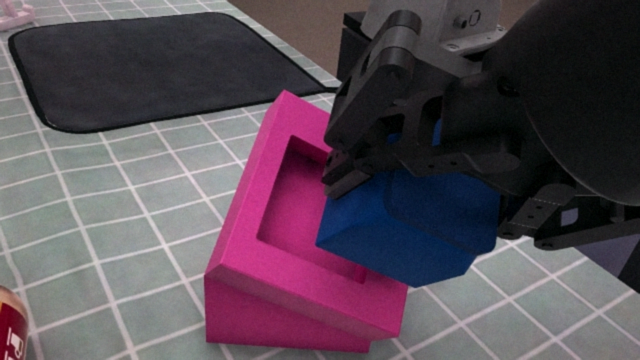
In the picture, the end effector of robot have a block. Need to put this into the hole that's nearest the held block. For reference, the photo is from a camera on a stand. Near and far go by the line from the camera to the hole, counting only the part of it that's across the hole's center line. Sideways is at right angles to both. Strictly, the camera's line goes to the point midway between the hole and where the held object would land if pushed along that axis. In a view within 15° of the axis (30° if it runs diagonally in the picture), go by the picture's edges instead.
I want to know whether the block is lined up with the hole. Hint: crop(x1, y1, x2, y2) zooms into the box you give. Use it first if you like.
crop(200, 40, 520, 360)
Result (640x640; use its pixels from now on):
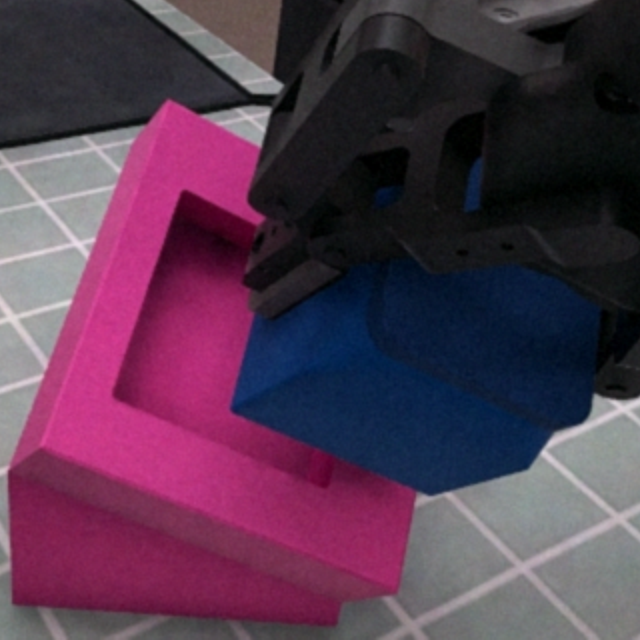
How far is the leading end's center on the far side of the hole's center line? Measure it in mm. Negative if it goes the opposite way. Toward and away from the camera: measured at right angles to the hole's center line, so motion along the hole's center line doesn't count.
14.4
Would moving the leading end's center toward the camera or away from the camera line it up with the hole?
toward
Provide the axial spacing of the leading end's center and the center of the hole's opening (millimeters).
18.5 mm
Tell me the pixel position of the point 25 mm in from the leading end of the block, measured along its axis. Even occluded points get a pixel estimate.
(410, 320)
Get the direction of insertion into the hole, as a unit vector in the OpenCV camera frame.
[-0.44, 0.33, 0.84]
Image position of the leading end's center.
(356, 348)
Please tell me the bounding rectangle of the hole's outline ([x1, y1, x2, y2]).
[110, 187, 375, 490]
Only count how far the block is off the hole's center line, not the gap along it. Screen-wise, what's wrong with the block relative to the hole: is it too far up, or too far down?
It's too far down on the screen.
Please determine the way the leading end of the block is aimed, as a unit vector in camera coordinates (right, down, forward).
[-0.45, 0.33, 0.83]
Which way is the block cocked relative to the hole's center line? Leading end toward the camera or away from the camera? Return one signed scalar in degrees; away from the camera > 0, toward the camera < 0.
-1
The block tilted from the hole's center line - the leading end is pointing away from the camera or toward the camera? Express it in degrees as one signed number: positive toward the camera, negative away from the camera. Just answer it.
1
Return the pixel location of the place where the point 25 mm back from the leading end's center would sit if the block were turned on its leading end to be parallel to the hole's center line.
(409, 320)
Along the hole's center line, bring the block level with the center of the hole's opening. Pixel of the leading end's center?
(321, 367)
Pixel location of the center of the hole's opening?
(253, 336)
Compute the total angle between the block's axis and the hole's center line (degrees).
1°
